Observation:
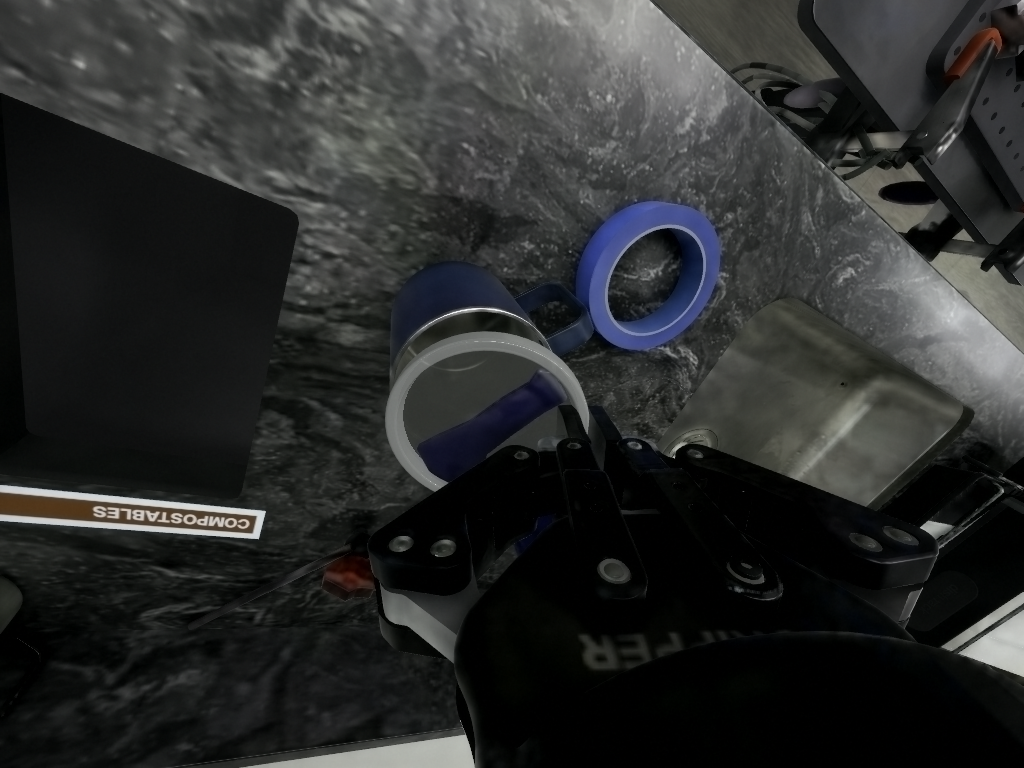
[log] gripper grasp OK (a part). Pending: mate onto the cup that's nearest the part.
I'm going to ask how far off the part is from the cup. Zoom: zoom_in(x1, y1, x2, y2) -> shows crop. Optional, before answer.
zoom_in(330, 270, 620, 560)
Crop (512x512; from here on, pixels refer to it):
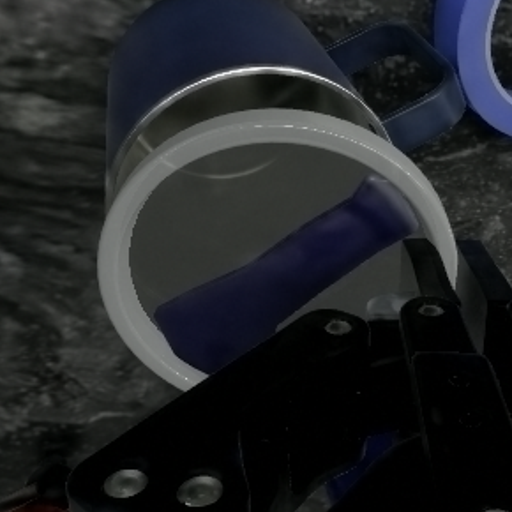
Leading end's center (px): (280, 269)
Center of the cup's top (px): (260, 209)
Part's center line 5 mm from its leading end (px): (279, 280)
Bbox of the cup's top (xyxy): [104, 67, 400, 324]
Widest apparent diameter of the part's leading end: 347 px
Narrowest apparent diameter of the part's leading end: 285 px
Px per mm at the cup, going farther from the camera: 2.8
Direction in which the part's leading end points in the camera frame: [-0.01, -0.50, 0.87]
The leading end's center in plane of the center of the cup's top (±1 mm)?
No
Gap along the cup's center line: 2.84 cm
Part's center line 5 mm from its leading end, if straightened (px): (284, 280)
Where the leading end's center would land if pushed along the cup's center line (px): (260, 212)
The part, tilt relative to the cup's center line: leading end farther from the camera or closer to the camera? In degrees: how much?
Farther, 4.7°
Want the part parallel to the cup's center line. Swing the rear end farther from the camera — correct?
Yes
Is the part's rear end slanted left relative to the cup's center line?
Yes
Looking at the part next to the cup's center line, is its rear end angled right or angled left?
Left
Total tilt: 13.9°
